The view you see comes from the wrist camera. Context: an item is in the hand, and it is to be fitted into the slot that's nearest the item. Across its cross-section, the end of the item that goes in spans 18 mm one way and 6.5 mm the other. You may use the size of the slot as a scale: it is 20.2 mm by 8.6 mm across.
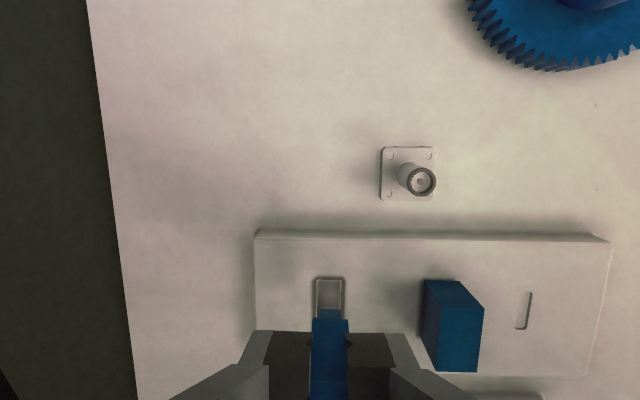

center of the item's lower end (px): (329, 338)
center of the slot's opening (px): (328, 307)
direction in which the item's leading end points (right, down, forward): [0.03, -0.10, 0.99]
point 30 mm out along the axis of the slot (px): (330, 371)
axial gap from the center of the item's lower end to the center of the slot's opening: 1.67 cm
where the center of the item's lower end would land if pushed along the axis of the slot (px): (329, 307)
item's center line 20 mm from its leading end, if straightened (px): (331, 392)
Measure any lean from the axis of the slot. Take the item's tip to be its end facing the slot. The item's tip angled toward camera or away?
away
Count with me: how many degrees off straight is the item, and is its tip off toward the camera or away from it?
7 degrees, away from the camera.
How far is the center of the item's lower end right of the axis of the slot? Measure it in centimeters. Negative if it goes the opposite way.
0.01
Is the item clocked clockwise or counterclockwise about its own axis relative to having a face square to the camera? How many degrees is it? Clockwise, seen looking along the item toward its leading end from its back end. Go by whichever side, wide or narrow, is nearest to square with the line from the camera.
0°
